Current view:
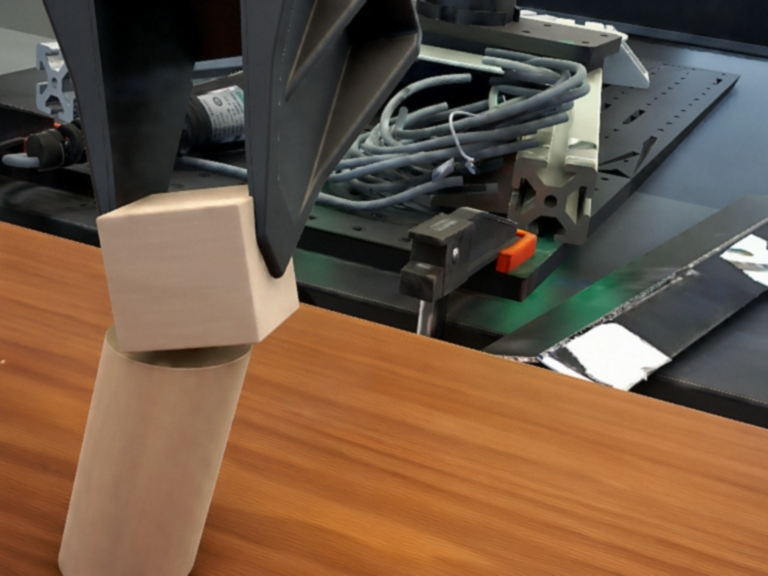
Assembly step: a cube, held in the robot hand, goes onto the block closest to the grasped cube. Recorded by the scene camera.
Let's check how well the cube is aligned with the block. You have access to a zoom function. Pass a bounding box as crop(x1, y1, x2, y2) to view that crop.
crop(100, 140, 430, 470)
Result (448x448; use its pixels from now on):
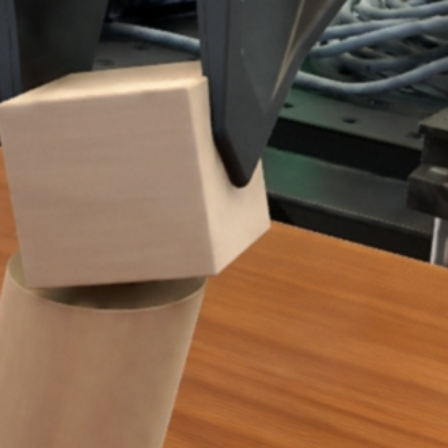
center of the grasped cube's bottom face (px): [153, 258]
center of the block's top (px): [108, 267]
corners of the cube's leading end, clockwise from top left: [26, 291], [97, 242], [272, 228], [217, 277]
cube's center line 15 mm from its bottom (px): [138, 164]
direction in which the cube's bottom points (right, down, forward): [0.13, 0.97, 0.21]
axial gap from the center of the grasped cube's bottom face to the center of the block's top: 5 mm
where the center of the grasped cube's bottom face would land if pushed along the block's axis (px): [151, 289]

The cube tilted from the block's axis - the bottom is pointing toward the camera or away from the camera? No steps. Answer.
toward

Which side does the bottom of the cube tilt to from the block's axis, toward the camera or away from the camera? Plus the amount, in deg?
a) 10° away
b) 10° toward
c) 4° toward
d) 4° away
b

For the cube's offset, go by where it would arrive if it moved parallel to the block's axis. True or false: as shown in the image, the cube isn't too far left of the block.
True

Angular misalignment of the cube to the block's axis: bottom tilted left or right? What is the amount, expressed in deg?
12° right

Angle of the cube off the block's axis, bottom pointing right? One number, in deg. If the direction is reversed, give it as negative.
+12

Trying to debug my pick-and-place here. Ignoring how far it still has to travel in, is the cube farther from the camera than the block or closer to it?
Closer

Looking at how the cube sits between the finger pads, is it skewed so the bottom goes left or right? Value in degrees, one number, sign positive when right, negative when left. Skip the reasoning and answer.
0

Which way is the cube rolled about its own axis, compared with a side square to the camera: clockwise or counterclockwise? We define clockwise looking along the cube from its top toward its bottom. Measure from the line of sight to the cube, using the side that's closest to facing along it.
clockwise
